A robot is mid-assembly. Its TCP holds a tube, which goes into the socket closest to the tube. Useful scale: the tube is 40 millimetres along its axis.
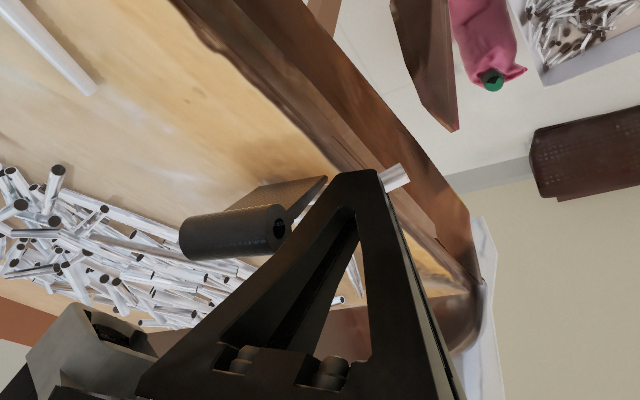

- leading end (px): [297, 226]
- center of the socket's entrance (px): [279, 228]
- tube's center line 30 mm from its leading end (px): [377, 185]
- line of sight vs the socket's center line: 59°
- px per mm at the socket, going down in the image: 2.9
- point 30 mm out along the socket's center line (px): [360, 219]
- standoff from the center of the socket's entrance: 8 mm
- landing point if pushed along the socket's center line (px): [278, 228]
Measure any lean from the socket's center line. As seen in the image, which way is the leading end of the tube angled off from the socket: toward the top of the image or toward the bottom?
bottom
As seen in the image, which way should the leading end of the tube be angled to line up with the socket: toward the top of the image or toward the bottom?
top
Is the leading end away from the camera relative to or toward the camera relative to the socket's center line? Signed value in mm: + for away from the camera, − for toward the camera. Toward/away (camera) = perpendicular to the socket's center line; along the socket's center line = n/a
-1
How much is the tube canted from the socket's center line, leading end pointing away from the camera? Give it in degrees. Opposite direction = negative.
-11
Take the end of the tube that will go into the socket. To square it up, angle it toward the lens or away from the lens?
Away from the lens
